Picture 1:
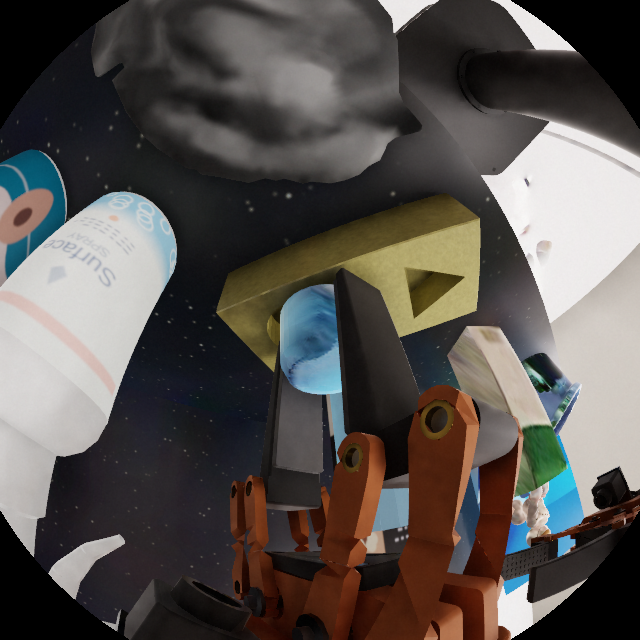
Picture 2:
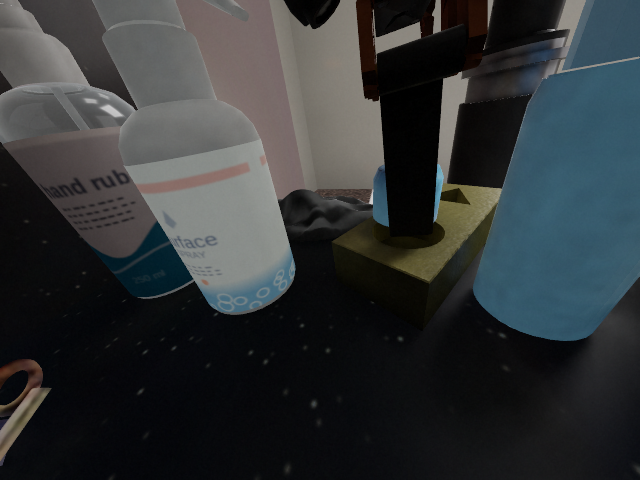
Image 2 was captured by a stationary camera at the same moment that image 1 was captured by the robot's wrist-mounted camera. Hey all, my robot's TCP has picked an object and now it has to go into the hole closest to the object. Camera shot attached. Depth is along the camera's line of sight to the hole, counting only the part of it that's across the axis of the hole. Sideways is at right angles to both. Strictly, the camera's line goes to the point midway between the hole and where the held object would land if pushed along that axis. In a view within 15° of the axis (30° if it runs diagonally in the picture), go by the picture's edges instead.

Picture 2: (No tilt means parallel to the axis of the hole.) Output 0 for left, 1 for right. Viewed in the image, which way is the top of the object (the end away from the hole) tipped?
1

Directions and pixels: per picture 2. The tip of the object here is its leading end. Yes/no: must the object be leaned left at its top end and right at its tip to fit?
yes

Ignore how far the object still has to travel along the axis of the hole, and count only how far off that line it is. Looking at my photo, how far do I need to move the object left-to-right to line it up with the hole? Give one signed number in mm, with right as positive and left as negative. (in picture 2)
+2.4 mm

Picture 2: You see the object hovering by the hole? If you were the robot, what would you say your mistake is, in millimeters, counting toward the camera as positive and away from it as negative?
-13.6 mm

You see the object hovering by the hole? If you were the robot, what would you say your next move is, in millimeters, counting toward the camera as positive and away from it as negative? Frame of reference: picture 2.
+13.6 mm
